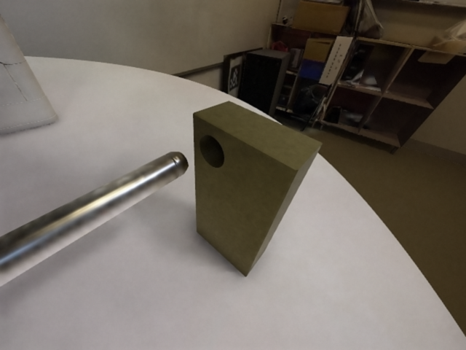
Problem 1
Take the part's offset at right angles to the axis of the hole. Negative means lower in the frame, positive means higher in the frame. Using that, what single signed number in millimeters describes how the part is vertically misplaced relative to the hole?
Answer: +2.7 mm
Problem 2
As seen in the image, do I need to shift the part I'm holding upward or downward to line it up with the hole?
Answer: downward
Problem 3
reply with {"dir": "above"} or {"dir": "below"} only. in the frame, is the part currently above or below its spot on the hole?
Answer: {"dir": "above"}
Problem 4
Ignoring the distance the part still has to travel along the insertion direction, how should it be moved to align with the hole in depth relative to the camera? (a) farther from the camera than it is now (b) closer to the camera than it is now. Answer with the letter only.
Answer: b
